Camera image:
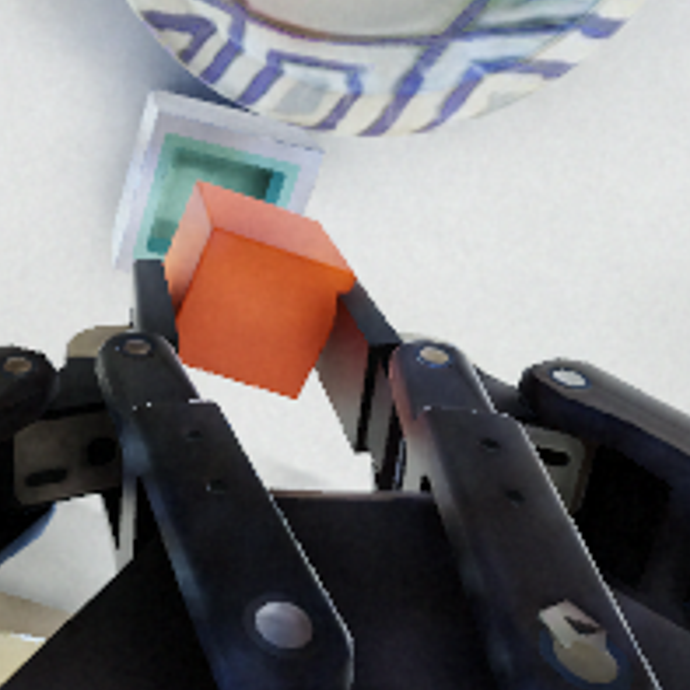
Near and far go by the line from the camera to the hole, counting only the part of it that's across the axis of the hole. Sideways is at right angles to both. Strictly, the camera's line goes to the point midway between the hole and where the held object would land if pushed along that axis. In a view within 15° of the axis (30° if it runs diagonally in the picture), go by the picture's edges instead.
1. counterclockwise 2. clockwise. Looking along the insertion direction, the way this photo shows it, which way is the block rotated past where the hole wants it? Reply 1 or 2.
2
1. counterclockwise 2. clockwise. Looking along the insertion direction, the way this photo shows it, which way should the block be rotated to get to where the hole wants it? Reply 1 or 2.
1
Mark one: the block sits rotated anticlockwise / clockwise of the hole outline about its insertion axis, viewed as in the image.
clockwise
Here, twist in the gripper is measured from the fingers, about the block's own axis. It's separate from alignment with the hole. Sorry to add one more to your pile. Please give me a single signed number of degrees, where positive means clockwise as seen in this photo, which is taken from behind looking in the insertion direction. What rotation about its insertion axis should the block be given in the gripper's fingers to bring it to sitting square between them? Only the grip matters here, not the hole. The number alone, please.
-17
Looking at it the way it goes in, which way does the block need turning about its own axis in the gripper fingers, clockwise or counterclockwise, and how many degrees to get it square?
17° counterclockwise
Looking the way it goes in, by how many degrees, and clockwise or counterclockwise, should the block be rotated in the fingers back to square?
It should be rotated 17° counterclockwise back to square.
